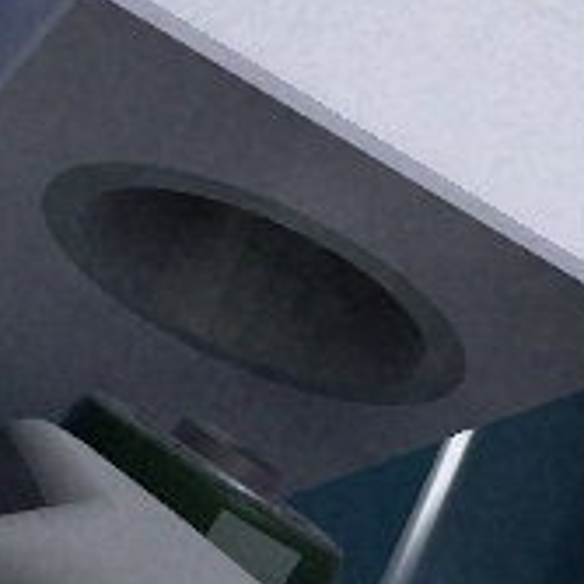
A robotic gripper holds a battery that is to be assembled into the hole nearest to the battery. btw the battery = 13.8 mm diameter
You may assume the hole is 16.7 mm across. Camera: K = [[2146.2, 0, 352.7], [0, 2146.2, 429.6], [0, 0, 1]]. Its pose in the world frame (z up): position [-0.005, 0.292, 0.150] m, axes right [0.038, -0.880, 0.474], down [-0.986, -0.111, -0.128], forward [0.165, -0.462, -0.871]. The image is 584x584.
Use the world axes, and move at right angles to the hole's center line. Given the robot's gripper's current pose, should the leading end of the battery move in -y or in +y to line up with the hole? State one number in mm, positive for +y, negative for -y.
1.9
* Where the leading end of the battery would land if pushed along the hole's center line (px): [292, 313]
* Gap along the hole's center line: 6.6 mm
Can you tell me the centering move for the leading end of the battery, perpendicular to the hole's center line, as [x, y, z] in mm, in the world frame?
[0.8, 1.9, -0.3]
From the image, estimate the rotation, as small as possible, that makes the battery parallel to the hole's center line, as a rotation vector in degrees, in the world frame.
[8, 20, 2]
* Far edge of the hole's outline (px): [228, 350]
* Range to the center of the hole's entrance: 9.6 cm
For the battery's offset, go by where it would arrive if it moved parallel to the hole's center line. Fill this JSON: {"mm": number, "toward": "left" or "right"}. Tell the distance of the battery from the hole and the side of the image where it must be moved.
{"mm": 2.0, "toward": "left"}
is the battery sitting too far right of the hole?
yes
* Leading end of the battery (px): [236, 441]
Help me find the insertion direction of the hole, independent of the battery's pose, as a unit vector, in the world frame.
[0.93, -0.38, 0.00]
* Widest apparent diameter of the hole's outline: 375 px
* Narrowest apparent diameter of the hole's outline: 136 px
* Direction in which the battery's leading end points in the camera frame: [0.54, -0.84, -0.01]
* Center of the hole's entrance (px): [252, 292]
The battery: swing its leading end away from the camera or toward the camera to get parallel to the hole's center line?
Away
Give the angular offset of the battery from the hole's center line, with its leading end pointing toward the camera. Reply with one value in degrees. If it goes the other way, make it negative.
20
